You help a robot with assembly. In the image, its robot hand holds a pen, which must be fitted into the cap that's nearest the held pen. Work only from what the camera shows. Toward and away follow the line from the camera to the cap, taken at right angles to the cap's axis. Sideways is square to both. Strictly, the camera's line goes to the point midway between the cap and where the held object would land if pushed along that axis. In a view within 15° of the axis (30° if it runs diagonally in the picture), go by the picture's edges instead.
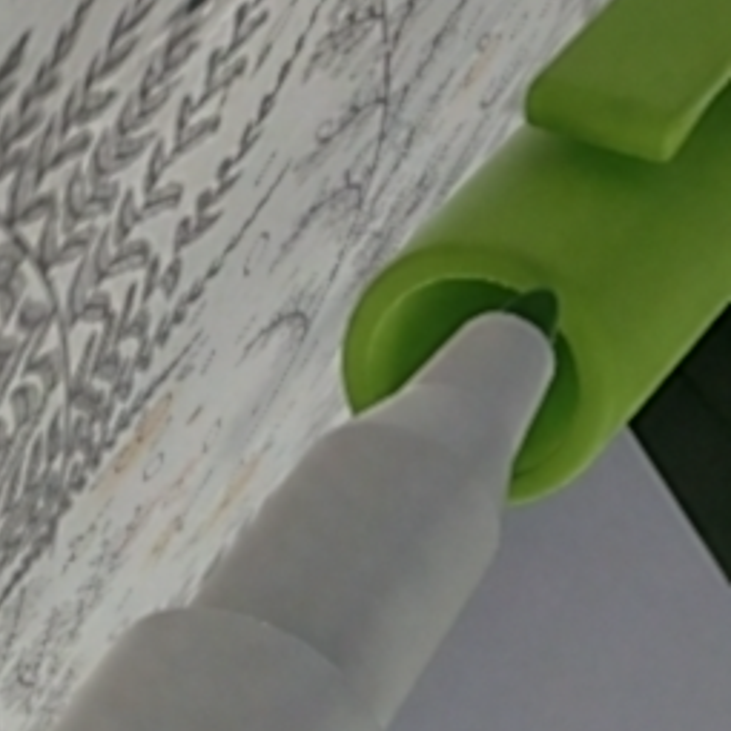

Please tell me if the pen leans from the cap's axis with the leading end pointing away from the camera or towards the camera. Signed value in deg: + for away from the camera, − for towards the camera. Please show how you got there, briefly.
Leading end at [549, 293]
20 mm back along its center line: [297, 651]
If it were straight, that would be at [299, 562]
The difference has a component of 75.7 px away from the camera
At about 23.67 px/mm, that's 75.7 / 23.67 = 3.2 mm
Its back end leans asin(3.2 / 20) = 9° that way, so its leading end points towards the camera
Final answer: -9
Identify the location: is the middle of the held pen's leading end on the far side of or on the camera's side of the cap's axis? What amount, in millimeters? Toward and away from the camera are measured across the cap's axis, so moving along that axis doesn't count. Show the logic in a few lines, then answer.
Leading end at [549, 293], cap at [471, 380]
Gap along the axis ≈ 0.6 mm
Pushed straight in, it lands at [556, 285]
Its miss has a component of 126.9 px towards the camera
Scale that way ≈ 23.87 px/mm
Offset = 126.9 / 23.87 = 5.3 mm
Final answer: Camera's side, 5.3 mm
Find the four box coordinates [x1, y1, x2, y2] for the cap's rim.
[371, 278, 578, 477]
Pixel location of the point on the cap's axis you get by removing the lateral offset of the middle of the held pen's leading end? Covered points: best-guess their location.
[464, 387]
